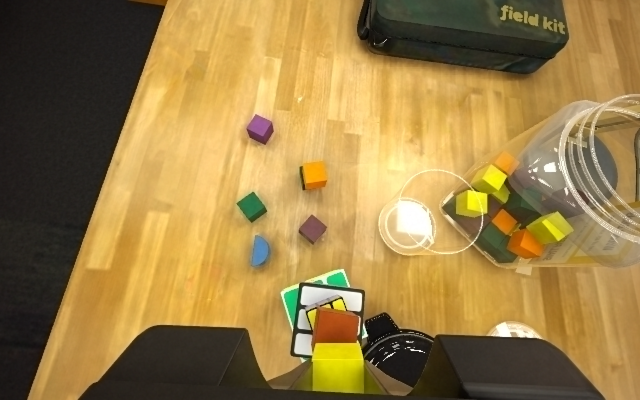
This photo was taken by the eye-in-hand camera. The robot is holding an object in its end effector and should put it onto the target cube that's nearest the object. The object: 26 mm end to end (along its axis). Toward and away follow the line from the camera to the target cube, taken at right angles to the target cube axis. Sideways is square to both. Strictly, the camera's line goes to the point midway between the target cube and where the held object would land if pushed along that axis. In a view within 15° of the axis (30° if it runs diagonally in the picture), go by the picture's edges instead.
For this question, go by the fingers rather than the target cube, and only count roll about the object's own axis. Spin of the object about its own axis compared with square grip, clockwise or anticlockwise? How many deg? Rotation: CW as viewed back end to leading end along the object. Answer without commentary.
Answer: 2 degrees anticlockwise

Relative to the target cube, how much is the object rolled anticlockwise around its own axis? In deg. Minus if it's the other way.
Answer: 10

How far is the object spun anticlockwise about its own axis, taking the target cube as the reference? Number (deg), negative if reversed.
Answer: 10

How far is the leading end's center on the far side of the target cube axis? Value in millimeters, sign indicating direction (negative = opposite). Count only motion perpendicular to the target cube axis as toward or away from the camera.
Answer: 12.7

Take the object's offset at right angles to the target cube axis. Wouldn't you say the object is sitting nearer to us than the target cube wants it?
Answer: No

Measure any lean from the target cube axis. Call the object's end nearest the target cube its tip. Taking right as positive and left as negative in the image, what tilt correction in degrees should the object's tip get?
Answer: -9°

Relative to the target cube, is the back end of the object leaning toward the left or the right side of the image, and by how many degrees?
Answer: Toward the left side, 9 degrees
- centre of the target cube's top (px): (336, 335)
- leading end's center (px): (338, 367)
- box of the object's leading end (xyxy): [315, 342, 361, 392]
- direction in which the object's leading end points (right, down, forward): [0.06, 0.19, 0.98]
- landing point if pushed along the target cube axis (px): (336, 362)
